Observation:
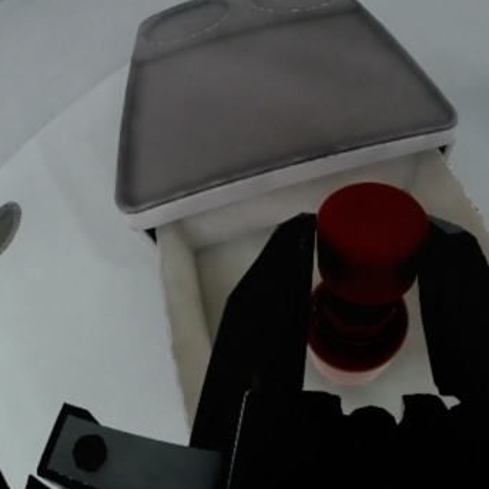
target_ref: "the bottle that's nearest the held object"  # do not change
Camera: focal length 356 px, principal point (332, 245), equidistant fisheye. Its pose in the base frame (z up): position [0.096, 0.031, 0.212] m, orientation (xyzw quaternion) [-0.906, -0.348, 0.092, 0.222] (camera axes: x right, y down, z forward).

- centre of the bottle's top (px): (361, 287)
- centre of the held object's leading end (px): (368, 262)
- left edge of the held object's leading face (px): (318, 254)
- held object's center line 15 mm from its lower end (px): (372, 229)
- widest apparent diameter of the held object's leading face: 100 px
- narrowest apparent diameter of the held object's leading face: 79 px
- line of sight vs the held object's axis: 38°
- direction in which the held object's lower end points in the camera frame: [-0.01, 0.65, 0.76]
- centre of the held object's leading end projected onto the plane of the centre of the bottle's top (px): (366, 270)
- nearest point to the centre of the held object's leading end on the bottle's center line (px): (363, 280)

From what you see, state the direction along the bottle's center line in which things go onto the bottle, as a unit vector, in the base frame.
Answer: [0.00, 0.00, -1.00]

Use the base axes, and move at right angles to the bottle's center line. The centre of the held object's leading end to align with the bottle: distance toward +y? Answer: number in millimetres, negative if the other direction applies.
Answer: -5.5

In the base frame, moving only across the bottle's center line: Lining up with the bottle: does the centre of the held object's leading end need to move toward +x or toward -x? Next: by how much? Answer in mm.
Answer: 2.7 mm +x

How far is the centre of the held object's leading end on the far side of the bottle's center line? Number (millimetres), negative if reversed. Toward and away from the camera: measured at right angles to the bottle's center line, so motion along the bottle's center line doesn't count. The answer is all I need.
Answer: 6.1

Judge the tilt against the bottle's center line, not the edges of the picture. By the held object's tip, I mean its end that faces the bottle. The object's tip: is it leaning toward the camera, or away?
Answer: toward

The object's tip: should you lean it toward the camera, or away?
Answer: away
